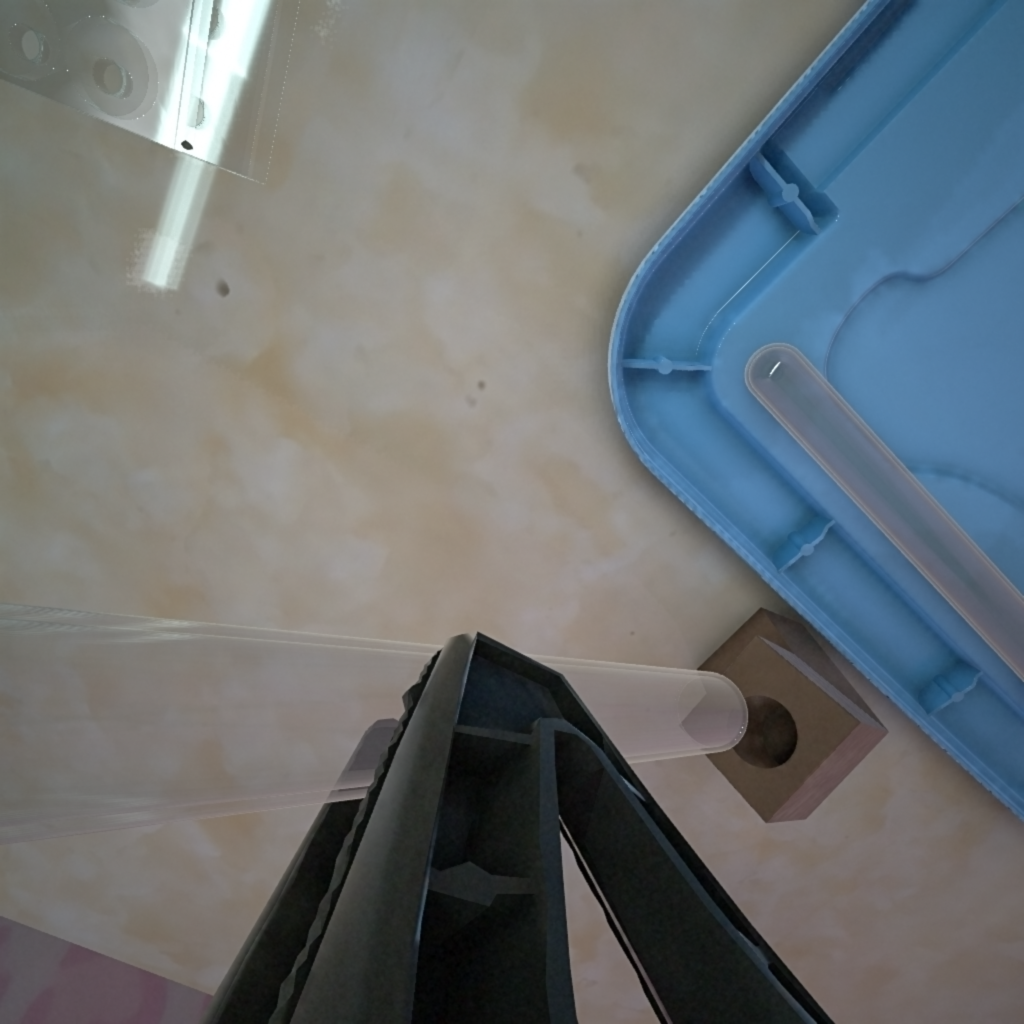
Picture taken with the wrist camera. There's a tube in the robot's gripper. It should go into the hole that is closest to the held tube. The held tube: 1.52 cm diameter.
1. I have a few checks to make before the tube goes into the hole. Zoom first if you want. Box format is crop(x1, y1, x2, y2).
crop(520, 510, 810, 800)
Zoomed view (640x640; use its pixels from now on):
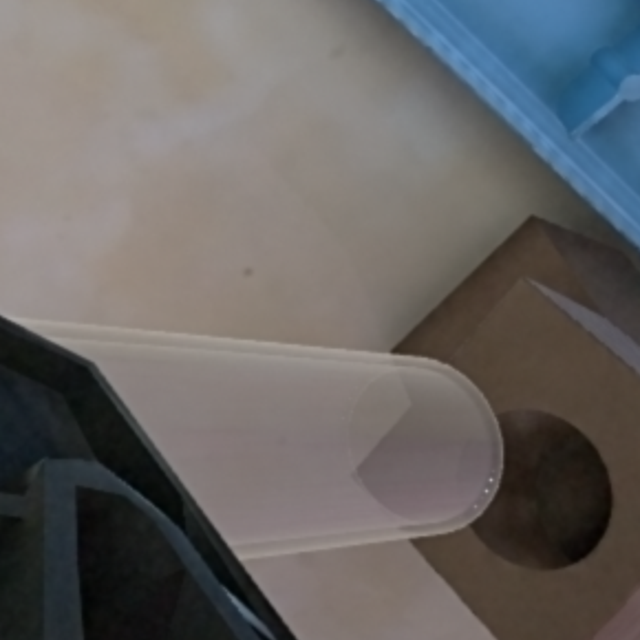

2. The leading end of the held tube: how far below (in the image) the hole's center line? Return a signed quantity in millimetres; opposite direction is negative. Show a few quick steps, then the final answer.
Leading end at (418, 443), hole at (531, 487)
Gap along the axis ≈ 28.0 mm
Pushed straight in, it lands at (529, 469)
Its miss has a component of 17.7 px toward the top of the picture
Scale that way ≈ 9.93 px/mm
Offset = 17.7 / 9.93 = 1.8 mm
Answer: -1.8

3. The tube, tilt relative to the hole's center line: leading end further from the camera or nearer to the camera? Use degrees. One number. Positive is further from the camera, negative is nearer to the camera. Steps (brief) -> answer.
If it were straight, the tube would be seen about 24° from end-on
It's seen about 23° from end-on
Its back end leans 24 - 23 = 1° nearer to the camera, so its leading end points further from the camera
Answer: 1

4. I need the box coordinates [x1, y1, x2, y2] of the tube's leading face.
[340, 356, 503, 534]

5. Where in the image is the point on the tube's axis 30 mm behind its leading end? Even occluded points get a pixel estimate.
(252, 445)

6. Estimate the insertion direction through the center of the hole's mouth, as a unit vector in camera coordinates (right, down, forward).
[0.65, 0.33, 0.68]

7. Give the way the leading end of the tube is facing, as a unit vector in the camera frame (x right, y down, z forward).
[0.65, 0.24, 0.72]
